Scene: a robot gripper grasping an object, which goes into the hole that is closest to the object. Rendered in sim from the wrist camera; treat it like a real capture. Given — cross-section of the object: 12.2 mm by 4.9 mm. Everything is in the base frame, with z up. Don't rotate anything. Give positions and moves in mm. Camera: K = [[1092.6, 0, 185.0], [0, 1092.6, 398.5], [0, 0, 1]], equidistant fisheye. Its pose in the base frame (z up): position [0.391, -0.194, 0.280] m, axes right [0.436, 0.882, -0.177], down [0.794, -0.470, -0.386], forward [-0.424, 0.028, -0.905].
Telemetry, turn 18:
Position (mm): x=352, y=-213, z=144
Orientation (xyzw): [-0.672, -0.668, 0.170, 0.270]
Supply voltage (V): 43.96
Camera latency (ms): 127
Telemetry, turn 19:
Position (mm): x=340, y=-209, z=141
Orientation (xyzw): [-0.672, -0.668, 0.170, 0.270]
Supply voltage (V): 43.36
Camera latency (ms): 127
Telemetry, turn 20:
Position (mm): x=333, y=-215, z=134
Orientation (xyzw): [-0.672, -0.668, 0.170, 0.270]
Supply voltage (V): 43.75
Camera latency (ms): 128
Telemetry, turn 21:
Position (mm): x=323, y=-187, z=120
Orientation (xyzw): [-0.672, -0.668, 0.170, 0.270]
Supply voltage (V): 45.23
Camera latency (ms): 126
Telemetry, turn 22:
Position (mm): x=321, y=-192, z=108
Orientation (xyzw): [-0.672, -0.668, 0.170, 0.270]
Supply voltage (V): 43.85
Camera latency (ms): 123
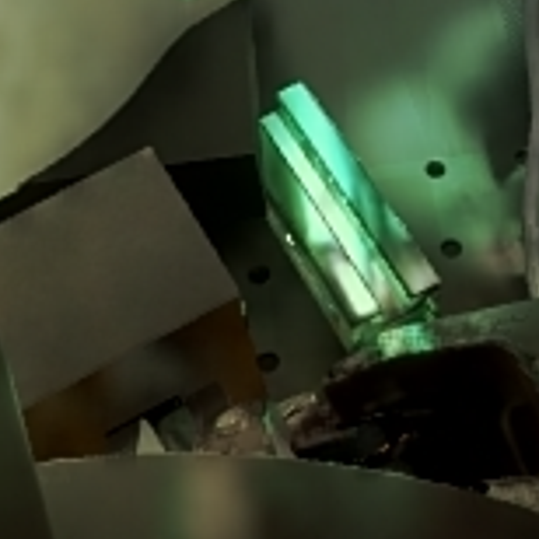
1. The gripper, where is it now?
x=321, y=-192, z=108
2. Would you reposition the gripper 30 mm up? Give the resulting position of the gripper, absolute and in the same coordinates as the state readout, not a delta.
x=321, y=-192, z=138
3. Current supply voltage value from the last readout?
43.85 V
